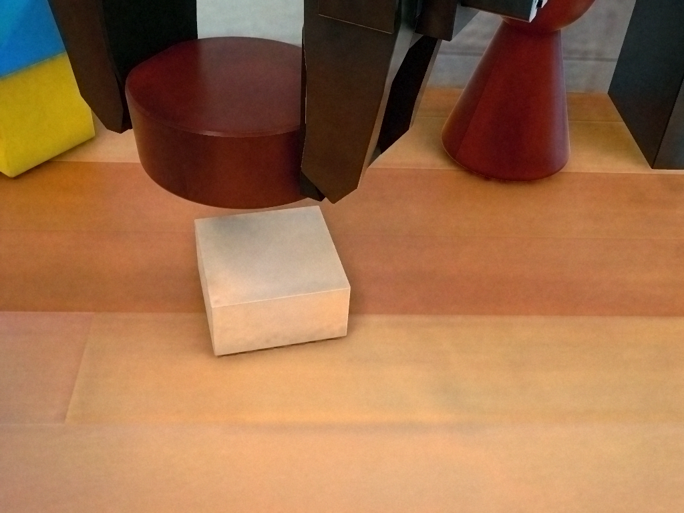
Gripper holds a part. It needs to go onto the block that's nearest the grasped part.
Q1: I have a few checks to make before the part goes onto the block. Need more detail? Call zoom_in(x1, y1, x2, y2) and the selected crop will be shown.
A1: zoom_in(40, 0, 440, 400)
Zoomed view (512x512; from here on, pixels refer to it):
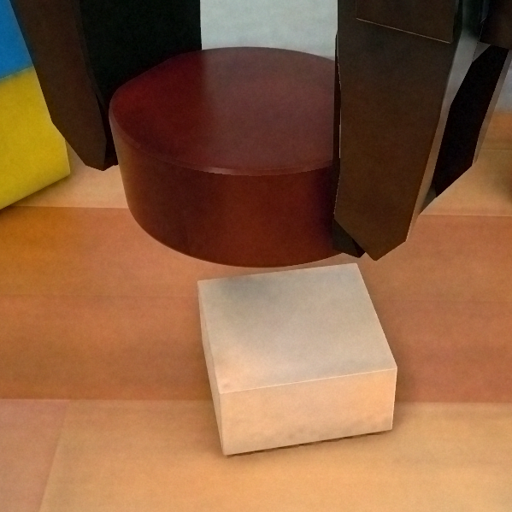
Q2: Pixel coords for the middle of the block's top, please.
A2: (293,322)
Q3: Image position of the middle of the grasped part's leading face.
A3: (261,196)
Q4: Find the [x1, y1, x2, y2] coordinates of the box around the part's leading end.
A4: [127, 134, 392, 272]
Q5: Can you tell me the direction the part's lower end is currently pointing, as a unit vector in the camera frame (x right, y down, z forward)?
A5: [-0.07, 0.78, 0.62]
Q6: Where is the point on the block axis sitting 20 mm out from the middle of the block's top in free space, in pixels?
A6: (292,225)
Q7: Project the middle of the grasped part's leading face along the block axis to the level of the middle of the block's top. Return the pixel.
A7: (265,323)
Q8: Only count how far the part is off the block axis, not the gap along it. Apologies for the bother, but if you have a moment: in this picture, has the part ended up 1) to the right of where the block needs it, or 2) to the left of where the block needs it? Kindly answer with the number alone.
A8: 2
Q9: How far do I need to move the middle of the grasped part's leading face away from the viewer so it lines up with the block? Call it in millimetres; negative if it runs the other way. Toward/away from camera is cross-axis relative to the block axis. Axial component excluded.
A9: 0.3
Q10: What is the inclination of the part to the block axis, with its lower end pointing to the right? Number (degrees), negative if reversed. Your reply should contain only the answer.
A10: -1
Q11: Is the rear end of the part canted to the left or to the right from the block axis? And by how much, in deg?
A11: 1 degree right
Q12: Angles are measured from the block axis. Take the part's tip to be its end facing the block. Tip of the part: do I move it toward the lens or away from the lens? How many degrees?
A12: Away from the lens, 2°
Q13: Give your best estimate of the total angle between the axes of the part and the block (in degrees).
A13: 2
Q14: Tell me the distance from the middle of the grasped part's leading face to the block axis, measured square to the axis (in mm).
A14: 4.7
